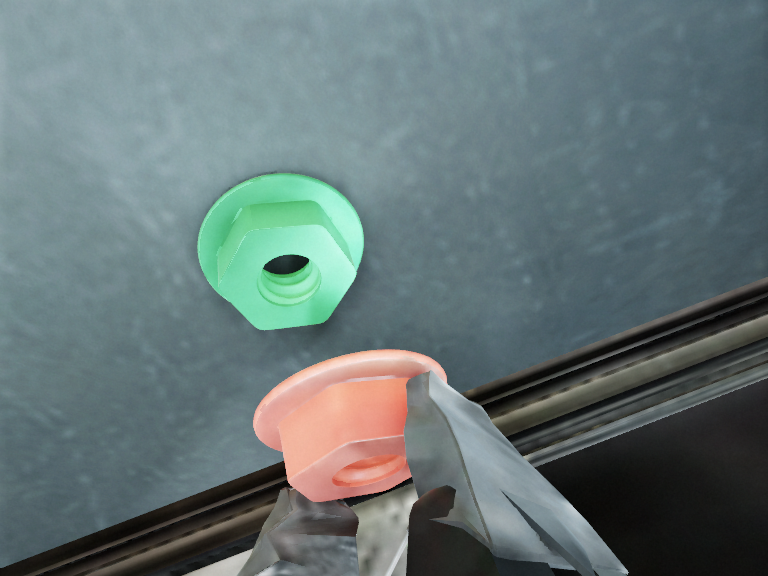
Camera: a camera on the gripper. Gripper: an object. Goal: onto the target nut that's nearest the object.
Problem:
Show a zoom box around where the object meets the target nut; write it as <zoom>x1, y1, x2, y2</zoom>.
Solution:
<zoom>140, 140, 540, 540</zoom>
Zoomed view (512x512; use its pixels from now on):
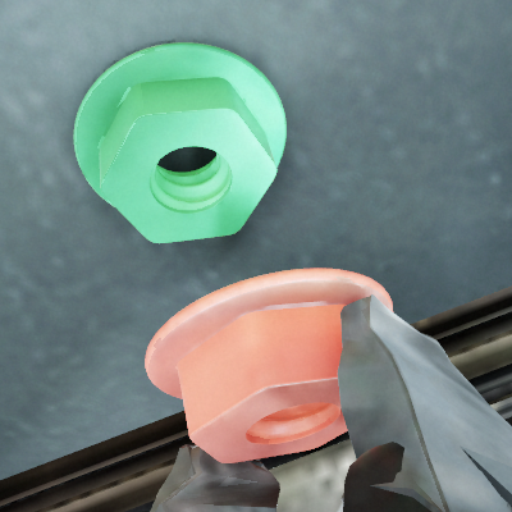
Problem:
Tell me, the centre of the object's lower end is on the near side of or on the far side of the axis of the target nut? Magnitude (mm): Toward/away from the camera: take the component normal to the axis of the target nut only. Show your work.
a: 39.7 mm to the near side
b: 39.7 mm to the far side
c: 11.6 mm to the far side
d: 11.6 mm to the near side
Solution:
Leading end at (271, 335), target nut at (191, 181)
Gap along the axis ≈ 23.1 mm
Pushed straight on, it lands at (243, 229)
Its miss has a component of 58.3 px to the far side
Scale that way ≈ 5.01 px/mm
Offset = 58.3 / 5.01 = 11.6 mm
Answer: c
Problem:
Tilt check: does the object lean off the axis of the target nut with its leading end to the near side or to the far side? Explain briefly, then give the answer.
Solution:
If it were straight, the object would be seen about 49° from end-on
It's seen about 64° from end-on
Its back end leans 64 - 49 = 15° to the far side, so its leading end points to the near side
Answer: near side
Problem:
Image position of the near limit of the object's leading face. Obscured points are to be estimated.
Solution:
(261, 271)
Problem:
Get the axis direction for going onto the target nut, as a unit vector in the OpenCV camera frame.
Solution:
[-0.24, -0.58, 0.78]
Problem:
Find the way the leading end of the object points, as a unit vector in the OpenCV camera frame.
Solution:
[-0.26, -0.77, 0.58]
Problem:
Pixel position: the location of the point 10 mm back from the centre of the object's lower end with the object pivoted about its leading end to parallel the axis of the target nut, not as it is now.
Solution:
(286, 393)
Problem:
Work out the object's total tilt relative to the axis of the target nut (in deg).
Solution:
16°
